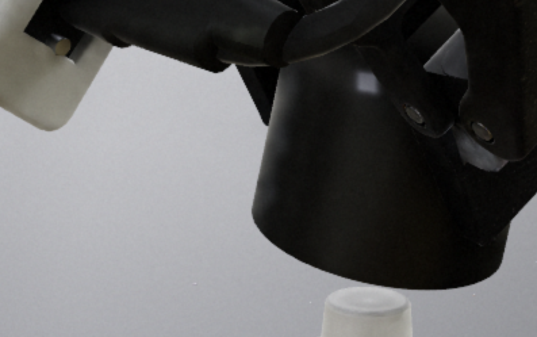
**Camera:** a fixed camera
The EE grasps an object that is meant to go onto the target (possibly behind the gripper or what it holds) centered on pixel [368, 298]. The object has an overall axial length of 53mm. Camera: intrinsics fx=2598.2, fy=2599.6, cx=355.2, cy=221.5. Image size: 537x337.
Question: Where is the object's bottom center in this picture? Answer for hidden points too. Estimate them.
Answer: (377, 232)

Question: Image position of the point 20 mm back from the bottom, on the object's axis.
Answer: (396, 142)

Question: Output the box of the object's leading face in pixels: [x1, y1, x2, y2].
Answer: [251, 179, 501, 290]

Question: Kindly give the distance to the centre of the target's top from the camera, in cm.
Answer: 53.4 cm

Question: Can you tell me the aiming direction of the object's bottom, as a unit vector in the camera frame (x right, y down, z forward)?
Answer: [-0.19, 0.90, 0.39]

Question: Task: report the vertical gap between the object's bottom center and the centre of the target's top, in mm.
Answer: 14.6

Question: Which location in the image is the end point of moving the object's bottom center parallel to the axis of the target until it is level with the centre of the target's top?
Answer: (374, 300)

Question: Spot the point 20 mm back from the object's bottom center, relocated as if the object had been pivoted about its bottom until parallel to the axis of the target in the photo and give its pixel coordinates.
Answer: (380, 137)

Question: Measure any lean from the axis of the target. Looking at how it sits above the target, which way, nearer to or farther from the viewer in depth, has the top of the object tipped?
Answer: Toward the viewer

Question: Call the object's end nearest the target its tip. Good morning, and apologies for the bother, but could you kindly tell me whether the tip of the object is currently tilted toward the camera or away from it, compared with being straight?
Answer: Away

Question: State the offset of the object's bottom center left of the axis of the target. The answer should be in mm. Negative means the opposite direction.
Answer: -1.3

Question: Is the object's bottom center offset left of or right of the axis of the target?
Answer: Right

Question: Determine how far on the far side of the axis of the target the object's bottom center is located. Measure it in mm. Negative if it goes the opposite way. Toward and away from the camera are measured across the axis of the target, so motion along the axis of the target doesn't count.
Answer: -1.0
